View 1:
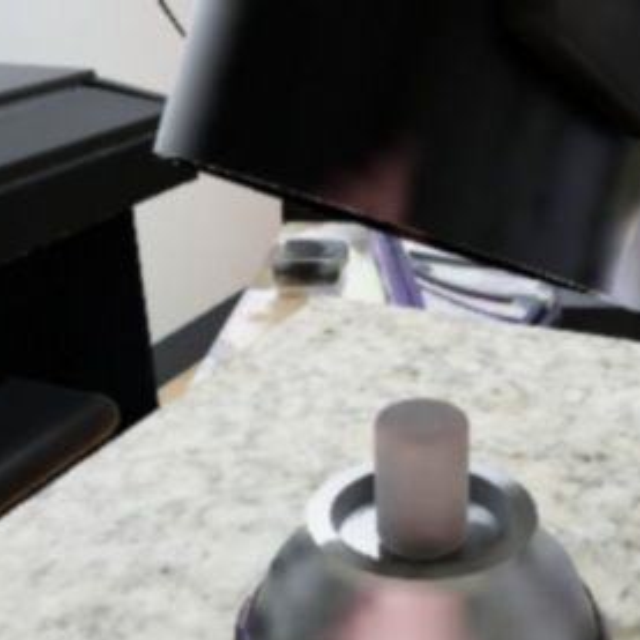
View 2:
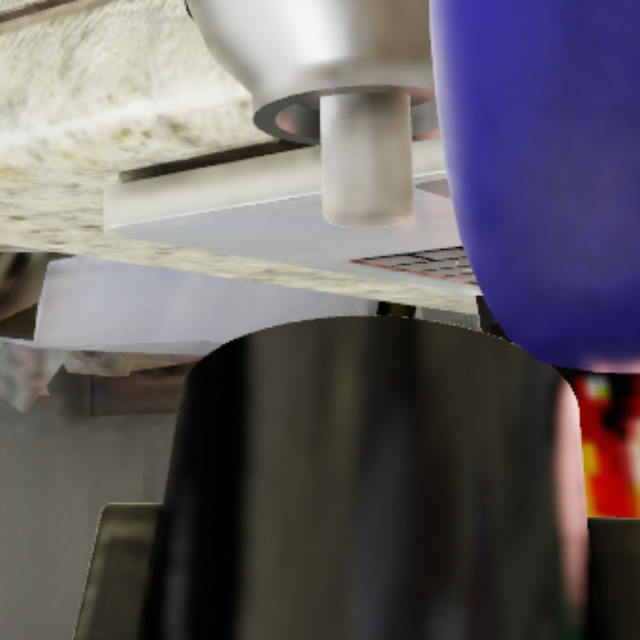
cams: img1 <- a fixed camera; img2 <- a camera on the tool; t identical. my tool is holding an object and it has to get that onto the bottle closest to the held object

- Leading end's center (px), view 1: (383, 229)
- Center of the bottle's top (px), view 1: (421, 415)
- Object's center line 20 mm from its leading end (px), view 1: (440, 48)
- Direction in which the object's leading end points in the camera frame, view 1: [-0.31, 0.94, 0.15]
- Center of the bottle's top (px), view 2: (369, 222)
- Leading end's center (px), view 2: (378, 416)
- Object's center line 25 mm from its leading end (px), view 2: (371, 613)
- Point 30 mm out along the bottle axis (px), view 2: (377, 458)
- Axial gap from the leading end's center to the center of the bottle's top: 25 mm
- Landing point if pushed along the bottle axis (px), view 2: (371, 229)
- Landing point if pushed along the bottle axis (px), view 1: (387, 428)
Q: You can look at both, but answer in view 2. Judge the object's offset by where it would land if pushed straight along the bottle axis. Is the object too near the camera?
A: No
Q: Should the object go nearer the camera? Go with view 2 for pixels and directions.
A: Yes
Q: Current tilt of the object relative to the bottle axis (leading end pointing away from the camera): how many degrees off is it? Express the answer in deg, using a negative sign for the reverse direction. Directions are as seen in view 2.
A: +26
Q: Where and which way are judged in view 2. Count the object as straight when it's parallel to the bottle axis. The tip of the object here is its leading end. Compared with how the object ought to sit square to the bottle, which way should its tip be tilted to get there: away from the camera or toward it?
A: Toward it
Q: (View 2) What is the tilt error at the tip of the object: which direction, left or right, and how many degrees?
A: Right, 4°
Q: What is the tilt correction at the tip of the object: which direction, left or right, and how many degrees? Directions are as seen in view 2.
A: Left, 4°
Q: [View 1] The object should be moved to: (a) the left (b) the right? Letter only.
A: b
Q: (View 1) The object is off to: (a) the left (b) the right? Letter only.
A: a
